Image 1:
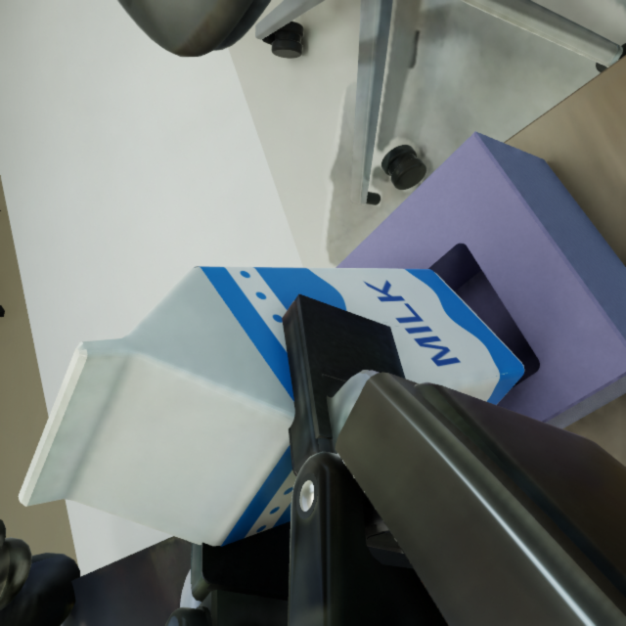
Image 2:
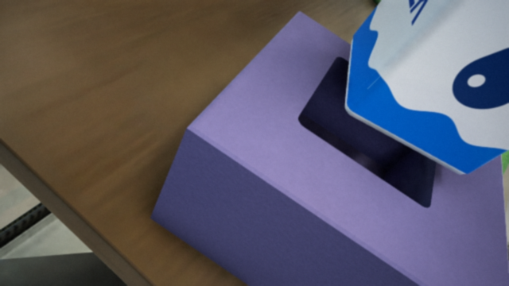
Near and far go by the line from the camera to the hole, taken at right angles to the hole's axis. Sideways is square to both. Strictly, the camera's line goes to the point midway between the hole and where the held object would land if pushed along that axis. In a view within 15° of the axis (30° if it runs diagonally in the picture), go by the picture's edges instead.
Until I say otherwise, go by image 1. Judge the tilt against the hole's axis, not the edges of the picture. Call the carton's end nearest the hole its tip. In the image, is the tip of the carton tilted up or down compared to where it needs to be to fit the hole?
up

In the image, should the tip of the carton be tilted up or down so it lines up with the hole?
down

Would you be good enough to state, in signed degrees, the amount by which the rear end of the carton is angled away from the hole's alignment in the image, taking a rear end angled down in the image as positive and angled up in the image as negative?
+2°

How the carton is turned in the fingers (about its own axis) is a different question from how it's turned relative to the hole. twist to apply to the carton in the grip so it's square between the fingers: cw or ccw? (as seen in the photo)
cw

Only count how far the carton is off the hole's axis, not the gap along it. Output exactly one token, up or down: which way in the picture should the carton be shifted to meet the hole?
up

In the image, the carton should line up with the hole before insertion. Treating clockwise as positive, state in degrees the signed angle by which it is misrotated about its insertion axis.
-13°

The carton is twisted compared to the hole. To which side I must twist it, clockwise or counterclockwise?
Clockwise

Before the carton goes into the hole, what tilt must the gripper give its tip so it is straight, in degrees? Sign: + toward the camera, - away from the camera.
-3°

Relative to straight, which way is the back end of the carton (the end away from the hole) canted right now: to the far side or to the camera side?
Far side

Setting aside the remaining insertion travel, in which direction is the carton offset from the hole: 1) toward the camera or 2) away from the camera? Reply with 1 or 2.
1
